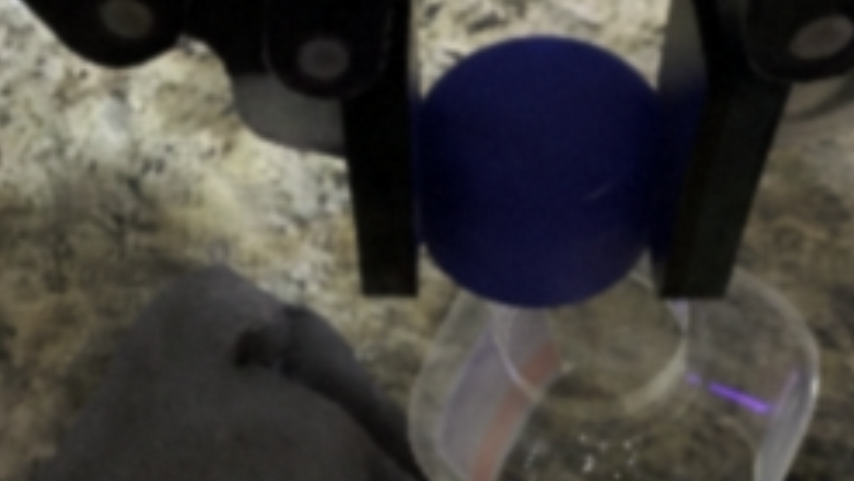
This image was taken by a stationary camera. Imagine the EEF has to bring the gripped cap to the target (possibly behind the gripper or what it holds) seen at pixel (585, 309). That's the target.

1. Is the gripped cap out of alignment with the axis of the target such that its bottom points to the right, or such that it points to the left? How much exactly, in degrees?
8° left
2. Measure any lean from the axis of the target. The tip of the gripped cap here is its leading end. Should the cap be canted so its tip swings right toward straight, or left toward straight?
Right
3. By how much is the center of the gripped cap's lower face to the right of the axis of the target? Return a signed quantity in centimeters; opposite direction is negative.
-0.41
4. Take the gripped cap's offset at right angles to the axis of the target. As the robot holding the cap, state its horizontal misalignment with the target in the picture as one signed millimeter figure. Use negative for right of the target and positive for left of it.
+4.1 mm
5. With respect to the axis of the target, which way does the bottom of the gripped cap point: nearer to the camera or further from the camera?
nearer
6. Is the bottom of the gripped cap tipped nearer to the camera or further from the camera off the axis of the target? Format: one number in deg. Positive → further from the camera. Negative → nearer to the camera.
-7
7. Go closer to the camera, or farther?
Closer.
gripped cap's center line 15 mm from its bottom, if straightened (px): x=520, y=158
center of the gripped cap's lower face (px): x=531, y=206
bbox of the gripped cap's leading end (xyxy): [415, 114, 655, 309]
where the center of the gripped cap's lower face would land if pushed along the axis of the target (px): x=537, y=230
